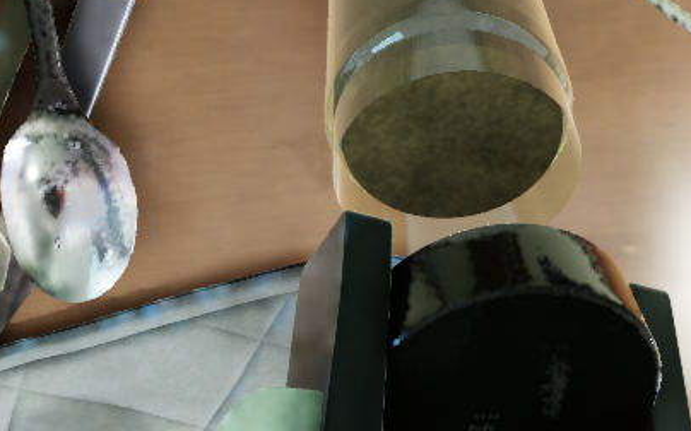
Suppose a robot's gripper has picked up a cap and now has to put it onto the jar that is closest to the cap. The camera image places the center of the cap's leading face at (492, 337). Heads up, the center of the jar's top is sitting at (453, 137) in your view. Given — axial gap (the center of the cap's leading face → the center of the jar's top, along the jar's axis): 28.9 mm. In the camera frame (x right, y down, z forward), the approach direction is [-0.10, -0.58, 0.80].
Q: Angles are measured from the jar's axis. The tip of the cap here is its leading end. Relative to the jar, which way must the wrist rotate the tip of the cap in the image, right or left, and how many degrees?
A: Right, 5 degrees
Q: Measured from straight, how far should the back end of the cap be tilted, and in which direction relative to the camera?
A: 6°, away from the camera
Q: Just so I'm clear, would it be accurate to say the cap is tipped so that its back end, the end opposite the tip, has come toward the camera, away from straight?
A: Yes
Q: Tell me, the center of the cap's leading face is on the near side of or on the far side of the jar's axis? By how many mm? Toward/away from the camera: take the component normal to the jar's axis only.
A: far side, 16.3 mm
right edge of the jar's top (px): (564, 120)
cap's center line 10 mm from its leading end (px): (507, 388)
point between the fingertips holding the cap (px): (489, 272)
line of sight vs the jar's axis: 39°
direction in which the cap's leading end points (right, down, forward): [-0.18, -0.49, 0.85]
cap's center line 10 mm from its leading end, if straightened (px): (501, 393)
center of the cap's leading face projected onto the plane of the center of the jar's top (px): (471, 206)
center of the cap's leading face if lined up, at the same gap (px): (472, 266)
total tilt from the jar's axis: 7°
